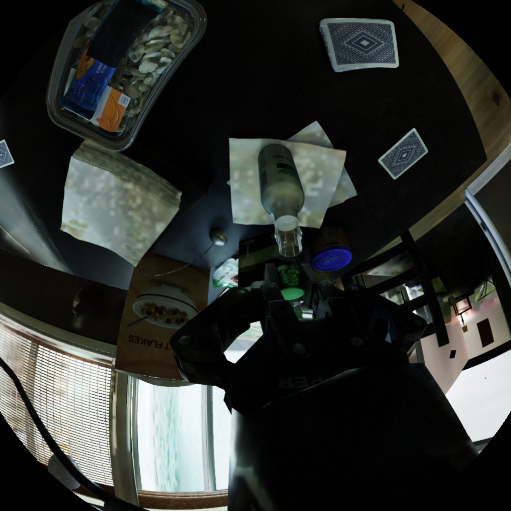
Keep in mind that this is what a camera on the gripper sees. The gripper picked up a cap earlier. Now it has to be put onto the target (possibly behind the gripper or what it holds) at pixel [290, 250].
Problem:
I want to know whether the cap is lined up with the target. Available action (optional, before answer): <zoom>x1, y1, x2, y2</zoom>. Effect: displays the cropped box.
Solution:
<zoom>250, 230, 350, 330</zoom>
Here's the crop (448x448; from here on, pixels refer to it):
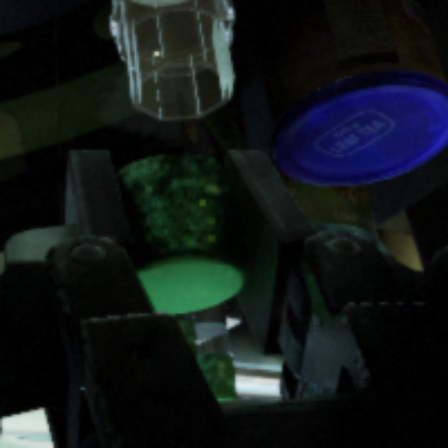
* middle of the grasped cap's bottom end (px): [167, 190]
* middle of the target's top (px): [183, 92]
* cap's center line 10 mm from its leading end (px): [173, 238]
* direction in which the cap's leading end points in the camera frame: [-0.04, -0.81, 0.58]
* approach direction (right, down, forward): [-0.02, -0.83, 0.55]
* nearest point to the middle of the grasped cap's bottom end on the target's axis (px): [196, 186]
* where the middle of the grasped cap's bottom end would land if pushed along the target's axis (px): [156, 96]
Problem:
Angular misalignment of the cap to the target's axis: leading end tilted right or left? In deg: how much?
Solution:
2 degrees left
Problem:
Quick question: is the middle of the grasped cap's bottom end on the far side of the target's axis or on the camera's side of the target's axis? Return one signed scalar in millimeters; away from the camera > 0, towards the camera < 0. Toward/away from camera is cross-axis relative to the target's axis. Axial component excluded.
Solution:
0.2
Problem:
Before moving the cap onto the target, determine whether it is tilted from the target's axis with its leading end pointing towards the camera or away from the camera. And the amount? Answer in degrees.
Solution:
2 degrees away
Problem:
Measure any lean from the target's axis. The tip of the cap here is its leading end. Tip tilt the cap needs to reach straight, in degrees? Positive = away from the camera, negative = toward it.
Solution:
-2°
